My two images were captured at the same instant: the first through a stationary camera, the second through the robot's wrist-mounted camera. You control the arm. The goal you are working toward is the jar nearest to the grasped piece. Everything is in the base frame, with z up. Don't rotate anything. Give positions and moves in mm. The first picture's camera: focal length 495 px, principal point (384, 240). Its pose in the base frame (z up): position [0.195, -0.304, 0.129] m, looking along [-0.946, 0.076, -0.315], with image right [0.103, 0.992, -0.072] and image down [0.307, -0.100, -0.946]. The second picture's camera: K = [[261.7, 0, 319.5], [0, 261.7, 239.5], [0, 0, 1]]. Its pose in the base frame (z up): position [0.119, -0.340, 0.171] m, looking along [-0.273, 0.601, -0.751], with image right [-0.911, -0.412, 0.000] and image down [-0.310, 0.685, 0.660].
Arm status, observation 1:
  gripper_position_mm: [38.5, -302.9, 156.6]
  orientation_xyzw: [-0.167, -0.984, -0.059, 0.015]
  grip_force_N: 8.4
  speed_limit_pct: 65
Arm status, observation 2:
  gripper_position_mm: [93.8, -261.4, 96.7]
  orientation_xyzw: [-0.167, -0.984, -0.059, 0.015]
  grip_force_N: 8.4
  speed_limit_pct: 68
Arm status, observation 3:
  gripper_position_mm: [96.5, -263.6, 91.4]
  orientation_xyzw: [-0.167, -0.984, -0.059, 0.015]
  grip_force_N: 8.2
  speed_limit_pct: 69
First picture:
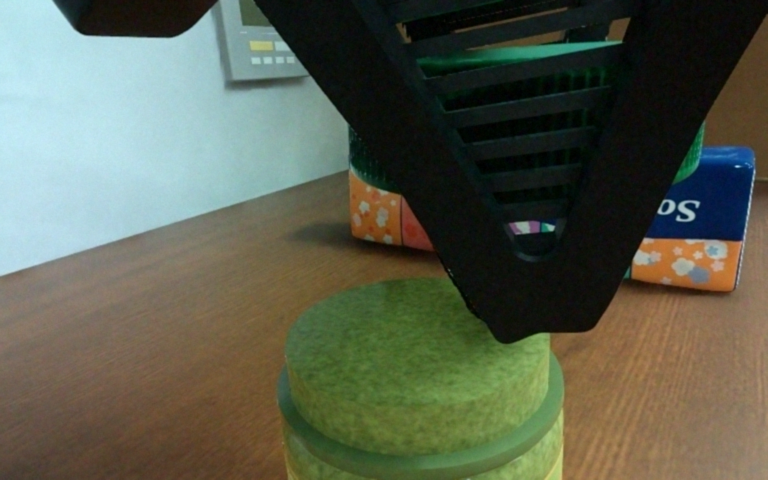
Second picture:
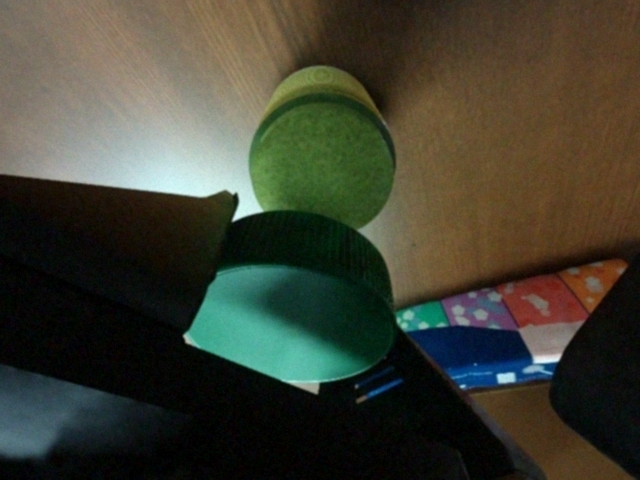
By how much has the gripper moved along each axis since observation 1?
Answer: [58.0, 39.3, -65.2]

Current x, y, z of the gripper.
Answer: [96.5, -263.6, 91.4]

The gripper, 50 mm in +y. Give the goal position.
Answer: [96.5, -213.6, 91.4]

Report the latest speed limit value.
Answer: 69%
